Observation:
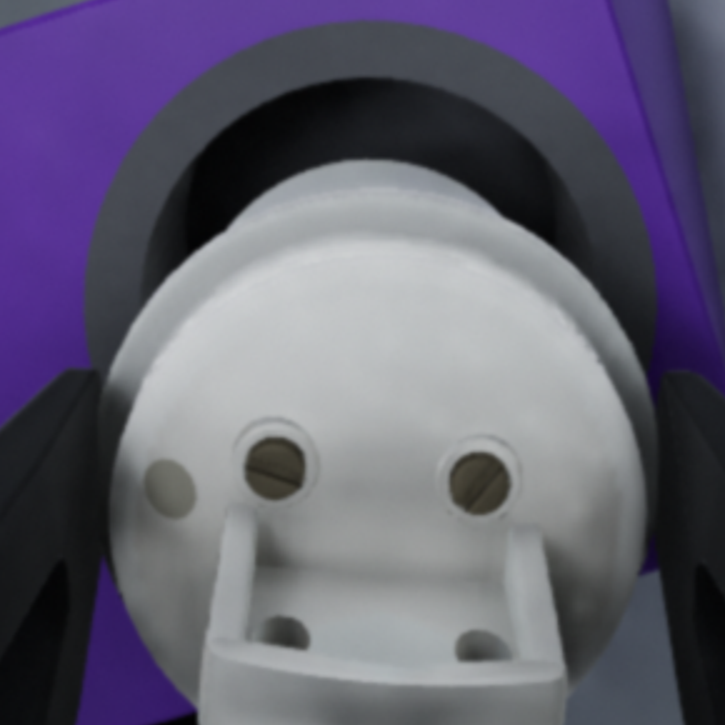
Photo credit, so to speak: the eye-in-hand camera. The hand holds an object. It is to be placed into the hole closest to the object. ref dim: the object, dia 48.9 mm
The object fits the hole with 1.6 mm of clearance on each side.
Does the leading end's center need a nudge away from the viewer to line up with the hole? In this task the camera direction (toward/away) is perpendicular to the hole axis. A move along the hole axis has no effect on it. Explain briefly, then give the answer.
Leading end at (369, 332), hole at (369, 306)
Gap along the axis ≈ 1.2 mm
Pushed straight in, it lands at (369, 328)
Its miss has a component of 22.6 px away from the viewer
Scale that way ≈ 8.66 px/mm
Offset = 22.6 / 8.66 = 2.6 mm
Answer: no
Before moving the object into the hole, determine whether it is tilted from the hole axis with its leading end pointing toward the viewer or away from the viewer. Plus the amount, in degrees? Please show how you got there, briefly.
Leading end at (369, 332)
50 mm back along its center line: (382, 596)
If it were straight, that would be at (367, 579)
The difference has a component of 17.1 px away from the viewer
At about 13.7 px/mm, that's 17.1 / 13.7 = 1.2 mm
Its rear end leans asin(1.2 / 50) = 1° that way, so its leading end points toward the viewer
Answer: 1° toward
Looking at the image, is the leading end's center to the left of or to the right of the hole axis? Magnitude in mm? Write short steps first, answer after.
Leading end at (369, 332), hole at (369, 306)
Gap along the axis ≈ 1.2 mm
Pushed straight in, it lands at (369, 328)
Its miss has a component of 0.0 px to the left
Scale that way ≈ 8.79 px/mm
Offset = 0.0 / 8.79 = 0.0 mm
Answer: 0.0 mm
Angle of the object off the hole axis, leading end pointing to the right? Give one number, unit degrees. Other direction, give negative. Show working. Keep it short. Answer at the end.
Leading end at (369, 332)
50 mm back along its center line: (382, 596)
If it were straight, that would be at (367, 579)
The difference has a component of 15.5 px to the right
At about 14.05 px/mm, that's 15.5 / 14.05 = 1.1 mm
Its rear end leans asin(1.1 / 50) = 1° that way, so its leading end points to the left
Answer: -1
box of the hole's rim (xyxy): [141, 78, 598, 529]
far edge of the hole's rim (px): (367, 530)
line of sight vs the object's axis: 21°
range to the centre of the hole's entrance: 14.2 cm
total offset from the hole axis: 2.6 mm
